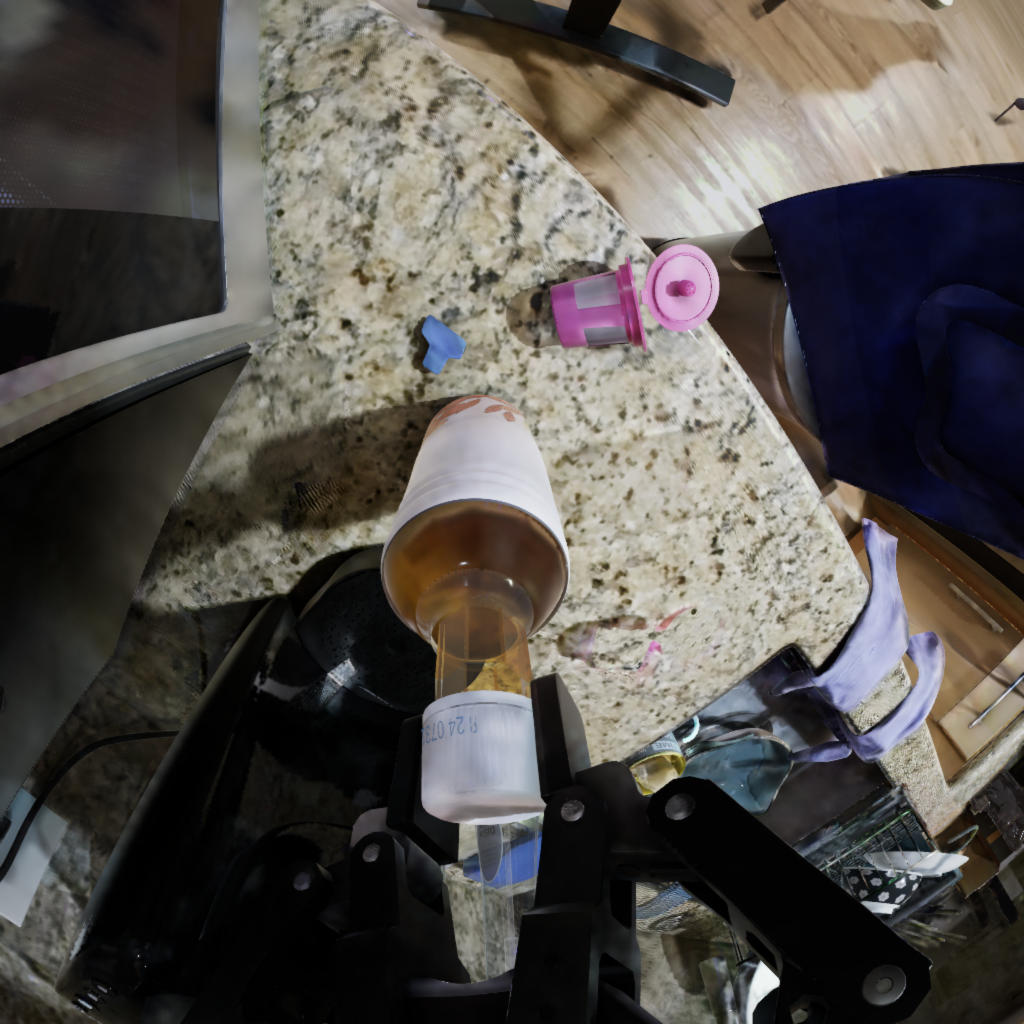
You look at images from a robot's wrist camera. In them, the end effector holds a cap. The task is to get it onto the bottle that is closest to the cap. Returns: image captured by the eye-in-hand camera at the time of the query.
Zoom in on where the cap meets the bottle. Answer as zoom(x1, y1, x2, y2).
zoom(350, 610, 620, 880)
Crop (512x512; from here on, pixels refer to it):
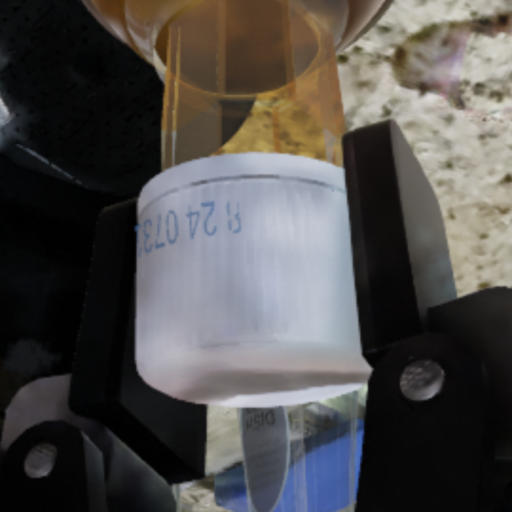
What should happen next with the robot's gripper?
Swing the cap's back end 15 degrees toward the viewer, pivoting on its leading end. Move the cap 4.9 mm toward the viewer. Then slide it straight on.
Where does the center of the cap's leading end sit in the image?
(253, 206)
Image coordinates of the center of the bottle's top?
(252, 159)
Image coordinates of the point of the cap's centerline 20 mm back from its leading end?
(259, 346)
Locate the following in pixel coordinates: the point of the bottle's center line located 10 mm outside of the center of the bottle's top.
(253, 215)
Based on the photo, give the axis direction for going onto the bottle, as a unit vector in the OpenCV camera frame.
[-0.06, -0.43, 0.90]
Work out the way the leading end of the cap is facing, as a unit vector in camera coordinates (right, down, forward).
[-0.07, -0.65, 0.75]
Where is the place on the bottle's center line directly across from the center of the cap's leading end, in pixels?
(253, 181)
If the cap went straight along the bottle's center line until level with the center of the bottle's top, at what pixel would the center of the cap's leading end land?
(252, 184)
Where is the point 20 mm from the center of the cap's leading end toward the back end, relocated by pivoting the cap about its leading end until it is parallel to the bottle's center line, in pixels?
(256, 327)
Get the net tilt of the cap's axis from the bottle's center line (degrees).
15 degrees
